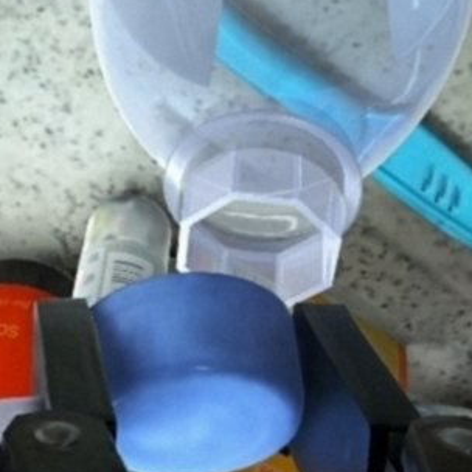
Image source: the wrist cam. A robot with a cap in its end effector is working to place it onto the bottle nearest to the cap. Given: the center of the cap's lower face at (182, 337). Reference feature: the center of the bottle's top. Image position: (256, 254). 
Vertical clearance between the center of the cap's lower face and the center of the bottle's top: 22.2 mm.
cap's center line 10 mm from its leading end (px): (189, 396)
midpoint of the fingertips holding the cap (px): (183, 359)
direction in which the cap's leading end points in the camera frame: [0.00, -0.75, 0.66]
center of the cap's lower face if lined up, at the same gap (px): (250, 358)
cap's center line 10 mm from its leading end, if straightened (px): (176, 390)
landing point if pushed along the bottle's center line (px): (194, 235)

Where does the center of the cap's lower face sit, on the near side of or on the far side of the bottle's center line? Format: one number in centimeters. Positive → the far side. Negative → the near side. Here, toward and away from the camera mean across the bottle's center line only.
-0.3

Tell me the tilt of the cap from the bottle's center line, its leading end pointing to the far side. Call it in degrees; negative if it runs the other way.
-8

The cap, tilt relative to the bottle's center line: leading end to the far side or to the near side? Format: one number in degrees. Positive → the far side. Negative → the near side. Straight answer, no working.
-8

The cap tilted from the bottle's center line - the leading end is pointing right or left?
left

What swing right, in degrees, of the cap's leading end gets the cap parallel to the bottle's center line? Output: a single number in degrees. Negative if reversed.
11
